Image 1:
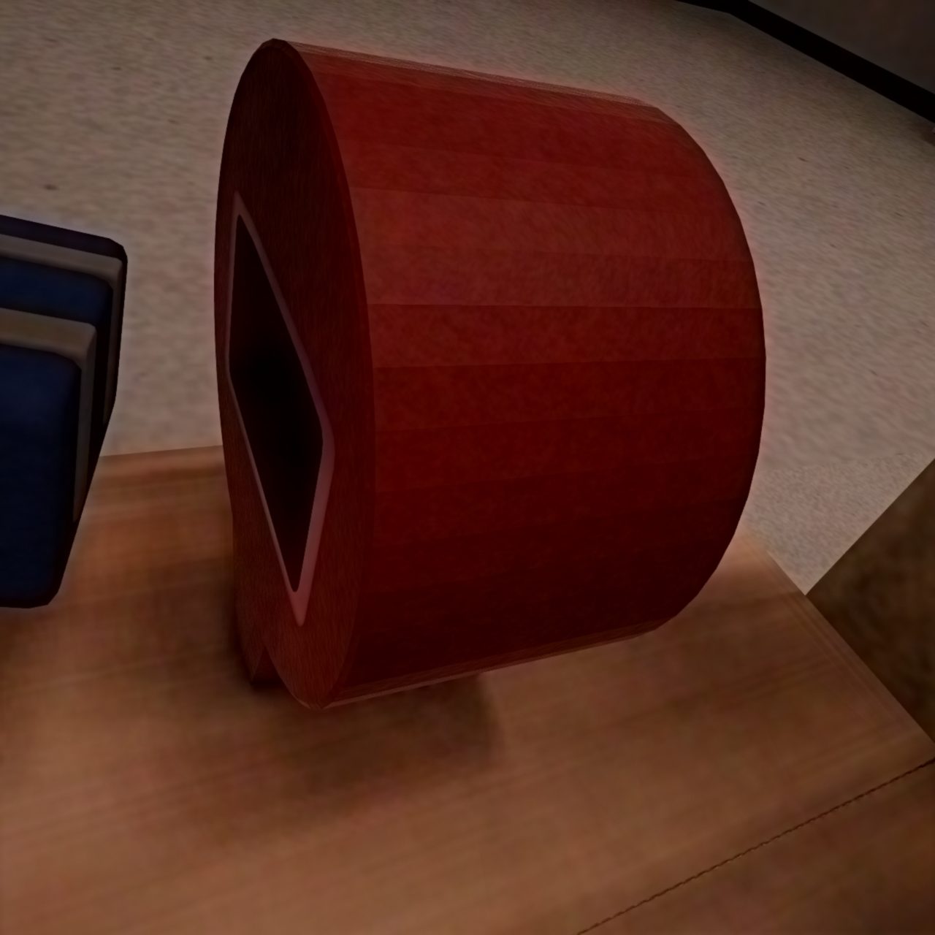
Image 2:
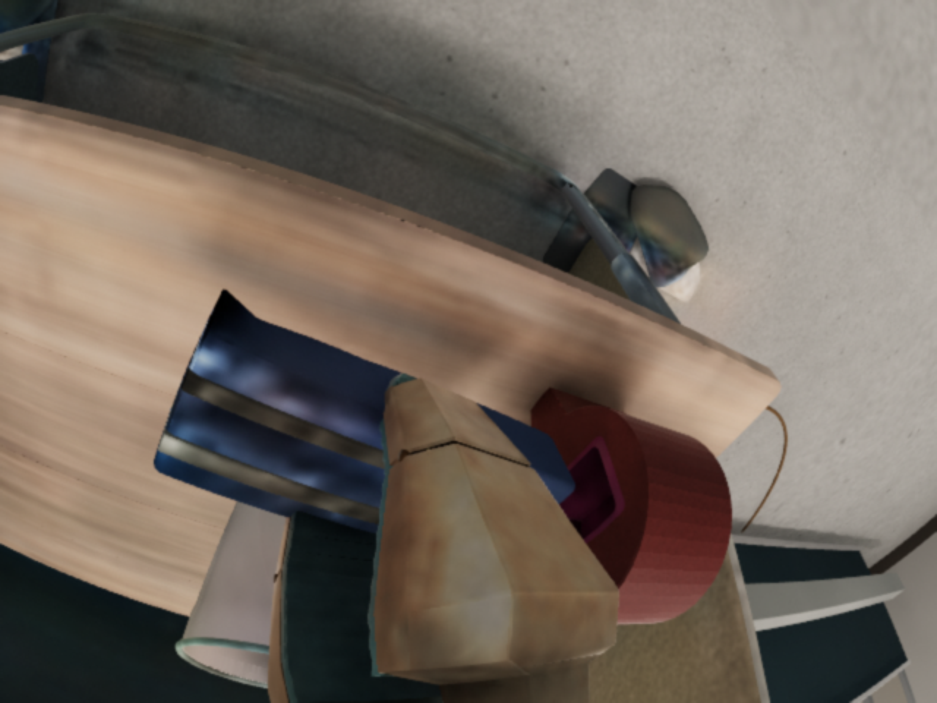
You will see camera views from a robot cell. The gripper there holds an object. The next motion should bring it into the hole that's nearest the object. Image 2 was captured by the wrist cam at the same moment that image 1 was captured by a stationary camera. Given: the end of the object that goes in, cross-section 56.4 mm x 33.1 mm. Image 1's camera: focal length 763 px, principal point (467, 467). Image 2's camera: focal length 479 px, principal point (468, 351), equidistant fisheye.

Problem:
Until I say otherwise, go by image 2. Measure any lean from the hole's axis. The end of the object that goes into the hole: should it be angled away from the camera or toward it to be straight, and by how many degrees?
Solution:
Toward the camera, 13°

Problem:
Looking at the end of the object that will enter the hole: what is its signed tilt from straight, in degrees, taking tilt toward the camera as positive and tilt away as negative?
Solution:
-13°

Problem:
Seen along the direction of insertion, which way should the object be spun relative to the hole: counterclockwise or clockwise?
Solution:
It should be spun clockwise.

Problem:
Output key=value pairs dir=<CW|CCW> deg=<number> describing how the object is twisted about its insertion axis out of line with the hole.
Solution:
dir=CCW deg=9

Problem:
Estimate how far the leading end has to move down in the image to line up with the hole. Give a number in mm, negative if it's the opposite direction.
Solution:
0

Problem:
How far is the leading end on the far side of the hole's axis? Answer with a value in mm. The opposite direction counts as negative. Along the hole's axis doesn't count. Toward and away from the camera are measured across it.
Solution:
0

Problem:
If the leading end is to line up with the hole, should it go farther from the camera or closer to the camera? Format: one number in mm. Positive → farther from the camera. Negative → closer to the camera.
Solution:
0

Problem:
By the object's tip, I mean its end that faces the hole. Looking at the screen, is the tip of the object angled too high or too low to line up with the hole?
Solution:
Too low

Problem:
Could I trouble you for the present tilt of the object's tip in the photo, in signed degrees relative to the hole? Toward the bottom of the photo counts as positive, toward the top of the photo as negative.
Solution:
+4°

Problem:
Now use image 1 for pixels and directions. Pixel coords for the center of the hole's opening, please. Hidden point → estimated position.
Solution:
(265, 391)

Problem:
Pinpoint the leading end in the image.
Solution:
(100, 401)

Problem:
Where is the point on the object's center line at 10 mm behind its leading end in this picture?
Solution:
(23, 389)

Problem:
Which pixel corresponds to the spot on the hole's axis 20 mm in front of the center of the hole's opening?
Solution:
(128, 396)

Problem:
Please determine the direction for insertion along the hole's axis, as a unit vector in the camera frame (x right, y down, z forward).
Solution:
[0.89, -0.08, 0.44]

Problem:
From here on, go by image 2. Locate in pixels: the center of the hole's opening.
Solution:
(566, 512)

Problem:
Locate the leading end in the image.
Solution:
(520, 503)

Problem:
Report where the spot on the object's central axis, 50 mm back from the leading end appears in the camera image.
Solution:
(423, 472)

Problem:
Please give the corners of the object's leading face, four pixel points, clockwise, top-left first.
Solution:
(471, 511), (551, 433), (581, 491), (489, 569)

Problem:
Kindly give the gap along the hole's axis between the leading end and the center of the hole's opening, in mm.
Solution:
24 mm

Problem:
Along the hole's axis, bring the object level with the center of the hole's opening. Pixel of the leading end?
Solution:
(565, 511)

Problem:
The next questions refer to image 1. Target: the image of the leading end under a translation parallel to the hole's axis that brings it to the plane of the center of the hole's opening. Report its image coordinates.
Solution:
(265, 394)
